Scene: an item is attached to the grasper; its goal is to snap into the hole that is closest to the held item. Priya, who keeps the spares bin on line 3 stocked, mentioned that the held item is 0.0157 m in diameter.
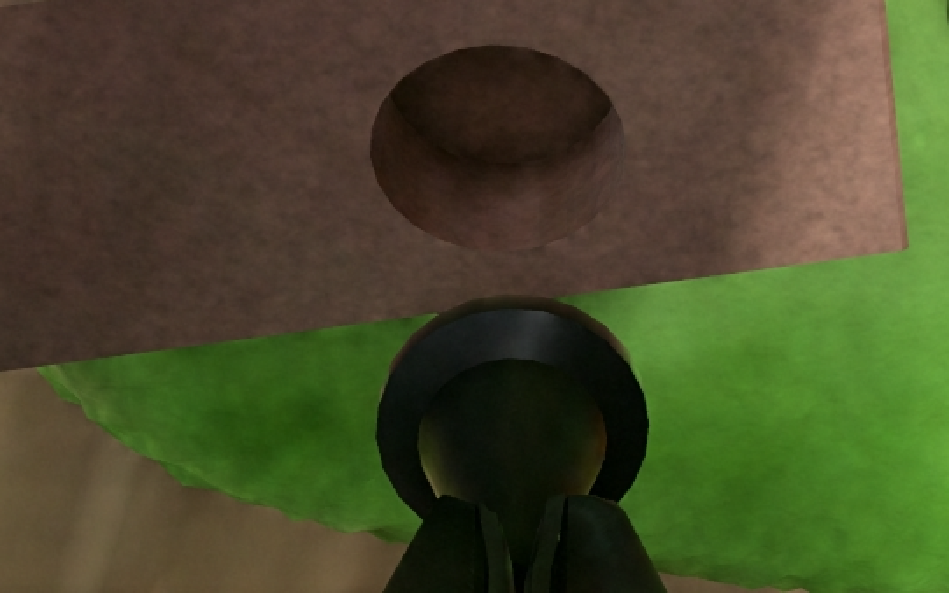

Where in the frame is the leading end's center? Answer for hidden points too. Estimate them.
(513, 405)
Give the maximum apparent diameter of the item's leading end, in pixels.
267 px
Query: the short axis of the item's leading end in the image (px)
234 px
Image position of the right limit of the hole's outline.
(626, 157)
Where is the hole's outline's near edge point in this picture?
(503, 44)
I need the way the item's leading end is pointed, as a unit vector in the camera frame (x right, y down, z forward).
[-0.03, -0.27, 0.96]
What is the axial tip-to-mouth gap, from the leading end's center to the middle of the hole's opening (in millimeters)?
22.2 mm
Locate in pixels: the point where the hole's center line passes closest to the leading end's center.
(485, 383)
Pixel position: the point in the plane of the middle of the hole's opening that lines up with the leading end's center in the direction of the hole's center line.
(522, 171)
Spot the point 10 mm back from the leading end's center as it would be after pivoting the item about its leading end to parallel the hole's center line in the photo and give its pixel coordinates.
(508, 542)
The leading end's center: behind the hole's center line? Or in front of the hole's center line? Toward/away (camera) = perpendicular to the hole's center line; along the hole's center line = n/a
behind
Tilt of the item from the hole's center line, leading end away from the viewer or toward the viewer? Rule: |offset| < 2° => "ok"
away
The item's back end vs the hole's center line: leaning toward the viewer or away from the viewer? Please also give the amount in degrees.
toward, 13.2°
